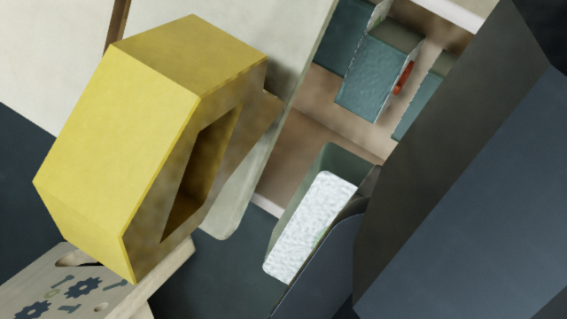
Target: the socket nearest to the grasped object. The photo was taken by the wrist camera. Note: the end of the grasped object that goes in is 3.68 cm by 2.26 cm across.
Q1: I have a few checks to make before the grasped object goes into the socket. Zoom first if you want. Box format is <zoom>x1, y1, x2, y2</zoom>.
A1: <zoom>100, 0, 400, 300</zoom>
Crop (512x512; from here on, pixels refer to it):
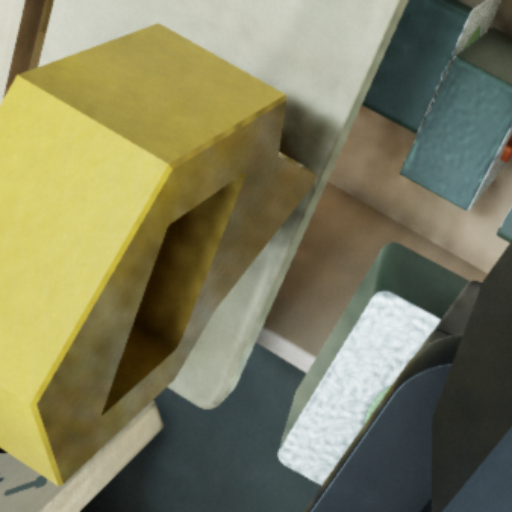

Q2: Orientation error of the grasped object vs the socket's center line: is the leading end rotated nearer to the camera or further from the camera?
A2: nearer

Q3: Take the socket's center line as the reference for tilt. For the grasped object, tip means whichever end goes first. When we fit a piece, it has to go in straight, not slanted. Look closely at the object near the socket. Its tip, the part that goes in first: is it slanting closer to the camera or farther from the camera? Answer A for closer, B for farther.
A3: A

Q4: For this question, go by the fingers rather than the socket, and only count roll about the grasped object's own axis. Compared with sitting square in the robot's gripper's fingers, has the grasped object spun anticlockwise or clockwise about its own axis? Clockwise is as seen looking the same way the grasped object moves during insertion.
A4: clockwise

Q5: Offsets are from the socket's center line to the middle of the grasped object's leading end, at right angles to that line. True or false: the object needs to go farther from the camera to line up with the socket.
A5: False

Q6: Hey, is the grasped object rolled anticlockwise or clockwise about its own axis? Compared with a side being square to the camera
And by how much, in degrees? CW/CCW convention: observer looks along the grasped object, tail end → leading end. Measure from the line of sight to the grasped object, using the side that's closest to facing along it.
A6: anticlockwise, 27°

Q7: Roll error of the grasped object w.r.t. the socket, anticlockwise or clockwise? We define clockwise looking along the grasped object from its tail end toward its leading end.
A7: clockwise

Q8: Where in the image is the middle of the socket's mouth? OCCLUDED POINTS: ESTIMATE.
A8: (173, 293)

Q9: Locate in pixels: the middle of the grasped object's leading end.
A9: (330, 346)

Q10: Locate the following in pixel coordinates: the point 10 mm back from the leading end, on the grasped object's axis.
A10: (382, 373)

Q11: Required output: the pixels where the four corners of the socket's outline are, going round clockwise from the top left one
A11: (168, 225), (248, 170), (178, 347), (99, 418)

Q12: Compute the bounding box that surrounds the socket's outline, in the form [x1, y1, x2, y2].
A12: [99, 170, 248, 418]

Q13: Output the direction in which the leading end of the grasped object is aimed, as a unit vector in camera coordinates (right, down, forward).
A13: [-0.89, -0.46, -0.07]

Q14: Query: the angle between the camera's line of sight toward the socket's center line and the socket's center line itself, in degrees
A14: 75°

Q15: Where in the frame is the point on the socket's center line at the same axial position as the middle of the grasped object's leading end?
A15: (307, 376)

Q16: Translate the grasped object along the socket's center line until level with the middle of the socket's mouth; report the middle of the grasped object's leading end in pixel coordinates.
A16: (199, 267)
